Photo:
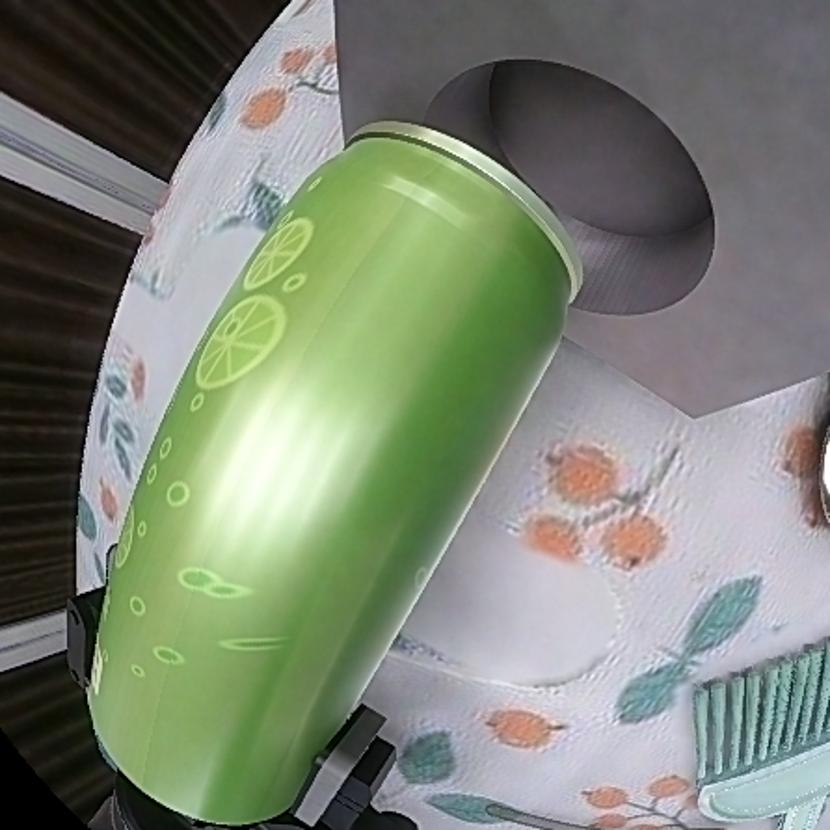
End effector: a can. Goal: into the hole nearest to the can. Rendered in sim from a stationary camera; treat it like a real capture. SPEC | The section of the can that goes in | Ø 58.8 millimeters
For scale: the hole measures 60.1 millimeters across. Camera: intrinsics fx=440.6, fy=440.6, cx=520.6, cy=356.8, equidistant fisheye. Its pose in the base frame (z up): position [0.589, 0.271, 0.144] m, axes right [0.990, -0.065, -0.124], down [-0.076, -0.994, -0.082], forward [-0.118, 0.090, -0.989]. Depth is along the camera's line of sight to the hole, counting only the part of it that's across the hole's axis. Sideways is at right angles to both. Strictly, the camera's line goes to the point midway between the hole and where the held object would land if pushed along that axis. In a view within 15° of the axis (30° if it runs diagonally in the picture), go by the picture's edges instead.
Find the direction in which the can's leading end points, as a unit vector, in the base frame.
[0.52, 0.83, -0.19]

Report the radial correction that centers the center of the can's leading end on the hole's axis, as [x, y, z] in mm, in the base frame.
[16.2, -6.5, 7.0]

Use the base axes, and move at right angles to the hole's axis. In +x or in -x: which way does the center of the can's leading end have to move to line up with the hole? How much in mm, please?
+x, 16.2 mm

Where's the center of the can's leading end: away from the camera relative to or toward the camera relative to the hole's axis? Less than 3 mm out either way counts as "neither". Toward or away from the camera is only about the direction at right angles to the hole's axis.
away

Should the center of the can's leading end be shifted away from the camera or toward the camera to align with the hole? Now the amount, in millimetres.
toward, 13.7 mm

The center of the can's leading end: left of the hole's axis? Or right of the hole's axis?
left

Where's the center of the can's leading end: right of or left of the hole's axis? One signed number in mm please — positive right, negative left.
-12.9

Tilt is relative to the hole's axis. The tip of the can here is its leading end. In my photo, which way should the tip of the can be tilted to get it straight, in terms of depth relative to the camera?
Away from the camera

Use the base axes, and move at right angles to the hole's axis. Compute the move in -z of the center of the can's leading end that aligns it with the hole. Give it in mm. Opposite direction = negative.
-7.0
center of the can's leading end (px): (459, 222)
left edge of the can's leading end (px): (349, 153)
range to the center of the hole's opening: 8.3 cm
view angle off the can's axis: 67.7°
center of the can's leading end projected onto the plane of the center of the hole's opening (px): (474, 203)
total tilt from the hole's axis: 10.5°
